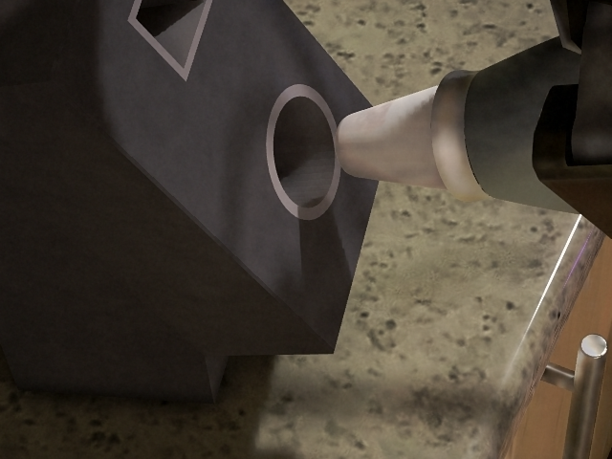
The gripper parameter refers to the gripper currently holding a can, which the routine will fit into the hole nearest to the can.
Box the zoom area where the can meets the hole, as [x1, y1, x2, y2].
[200, 0, 580, 380]
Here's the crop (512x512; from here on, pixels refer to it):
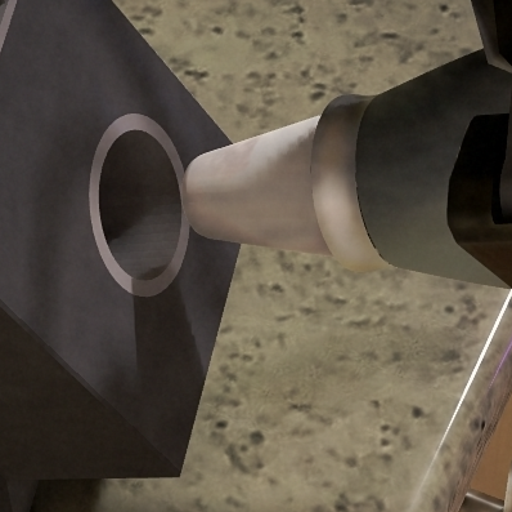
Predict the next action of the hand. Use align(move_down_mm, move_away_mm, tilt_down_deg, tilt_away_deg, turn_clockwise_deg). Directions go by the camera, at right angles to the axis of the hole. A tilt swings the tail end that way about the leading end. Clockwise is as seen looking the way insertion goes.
align(0.7, 0.1, 0, -1, 0)
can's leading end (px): (196, 197)
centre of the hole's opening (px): (141, 205)
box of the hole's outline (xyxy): [98, 130, 181, 280]
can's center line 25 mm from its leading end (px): (298, 188)
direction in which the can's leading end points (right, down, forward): [-0.85, 0.05, 0.53]
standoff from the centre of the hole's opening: 14 mm
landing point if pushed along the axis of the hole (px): (140, 202)
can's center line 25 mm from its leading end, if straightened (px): (297, 188)
